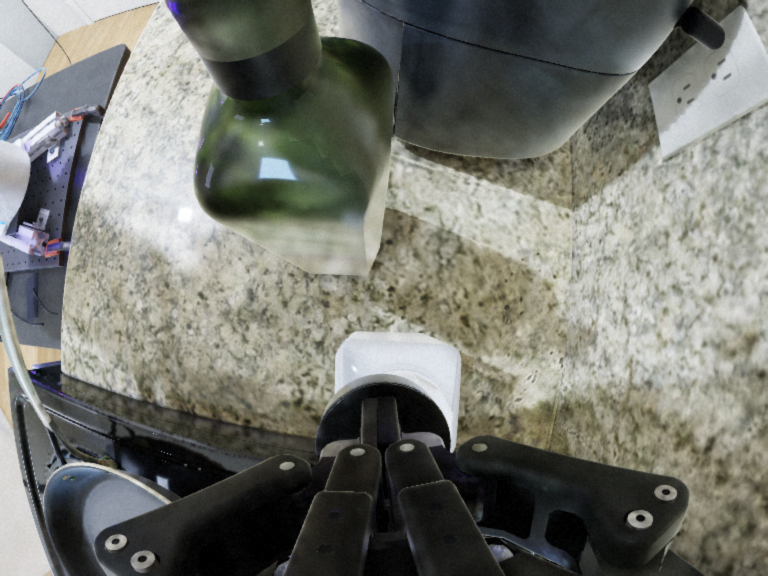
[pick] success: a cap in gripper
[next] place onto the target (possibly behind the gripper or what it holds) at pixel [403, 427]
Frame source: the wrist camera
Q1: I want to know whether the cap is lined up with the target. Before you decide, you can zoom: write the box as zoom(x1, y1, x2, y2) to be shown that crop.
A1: zoom(270, 316, 530, 576)
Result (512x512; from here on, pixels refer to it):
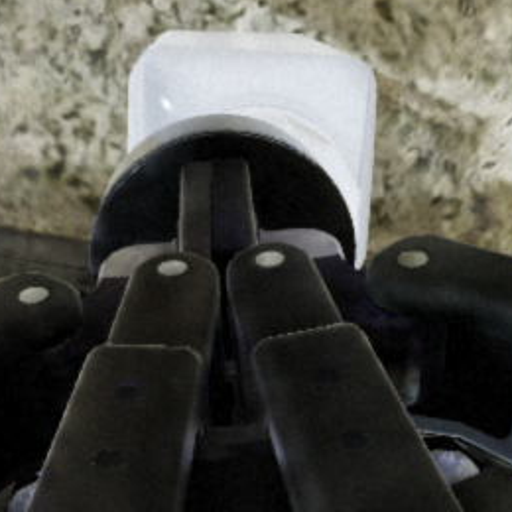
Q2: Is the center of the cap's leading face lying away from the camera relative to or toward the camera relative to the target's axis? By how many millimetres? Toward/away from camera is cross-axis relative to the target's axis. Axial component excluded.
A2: toward, 3.5 mm
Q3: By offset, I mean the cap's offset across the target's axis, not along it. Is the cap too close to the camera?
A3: Yes.
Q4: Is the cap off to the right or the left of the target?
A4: It's off to the left.
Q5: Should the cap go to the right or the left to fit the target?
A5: It should go to the right.
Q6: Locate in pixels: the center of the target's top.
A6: (263, 219)
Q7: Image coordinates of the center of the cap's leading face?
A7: (219, 228)
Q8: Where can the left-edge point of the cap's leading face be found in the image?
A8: (101, 247)
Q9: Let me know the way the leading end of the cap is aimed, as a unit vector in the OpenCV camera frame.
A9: [-0.06, 0.06, 1.00]
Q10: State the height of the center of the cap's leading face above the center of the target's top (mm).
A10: 10.0 mm
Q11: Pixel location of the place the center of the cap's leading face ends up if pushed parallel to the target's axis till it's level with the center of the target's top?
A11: (218, 214)
